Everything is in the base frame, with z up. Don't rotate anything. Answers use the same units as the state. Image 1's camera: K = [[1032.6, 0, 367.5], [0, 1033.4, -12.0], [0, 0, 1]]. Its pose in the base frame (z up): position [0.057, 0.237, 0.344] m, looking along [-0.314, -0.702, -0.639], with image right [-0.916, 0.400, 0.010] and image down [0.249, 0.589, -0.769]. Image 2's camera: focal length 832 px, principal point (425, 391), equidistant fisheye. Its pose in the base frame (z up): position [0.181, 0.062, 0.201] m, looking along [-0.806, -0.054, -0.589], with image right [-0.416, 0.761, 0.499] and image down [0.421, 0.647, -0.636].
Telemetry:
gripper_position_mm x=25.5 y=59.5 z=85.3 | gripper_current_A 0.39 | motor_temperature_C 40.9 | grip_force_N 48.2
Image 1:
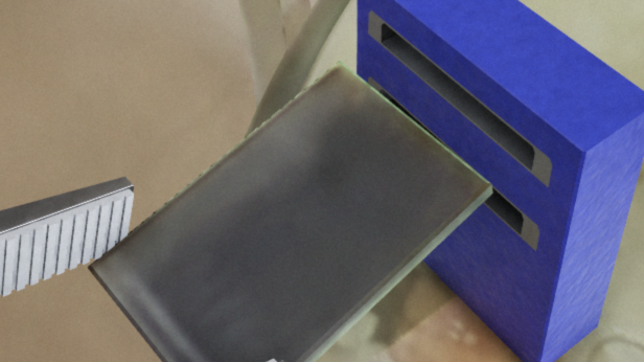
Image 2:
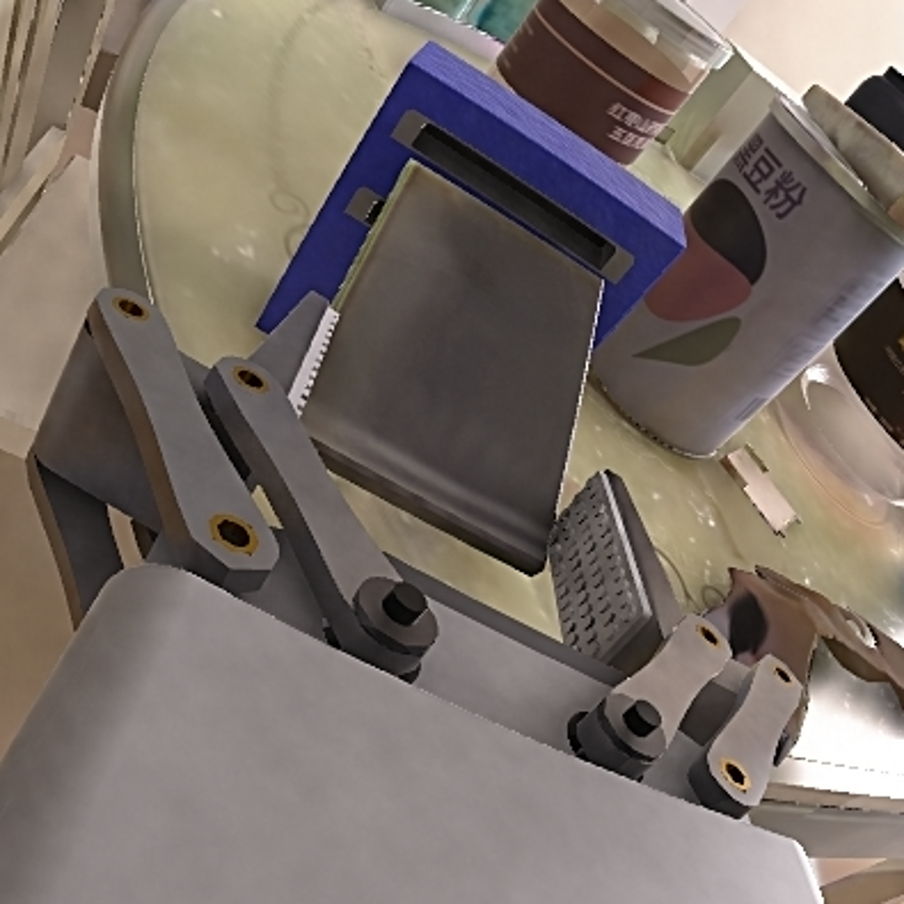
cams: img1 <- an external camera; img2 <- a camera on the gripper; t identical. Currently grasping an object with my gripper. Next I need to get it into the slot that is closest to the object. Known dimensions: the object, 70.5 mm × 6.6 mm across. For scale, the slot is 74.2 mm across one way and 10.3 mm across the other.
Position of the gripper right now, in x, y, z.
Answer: x=25.5 y=59.5 z=85.3

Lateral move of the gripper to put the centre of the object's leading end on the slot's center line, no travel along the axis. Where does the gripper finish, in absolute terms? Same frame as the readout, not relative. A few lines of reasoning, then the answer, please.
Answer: Now at x=25.5 y=59.5 z=85.3
Move by x=0.1 y=-0.4 z=2.3
x: 25.5 + 0.1 = 25.6
y: 59.5 - 0.4 = 59.1
z: 85.3 + 2.3 = 87.6
Answer: x=25.6 y=59.1 z=87.6

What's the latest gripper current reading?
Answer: 0.39 A
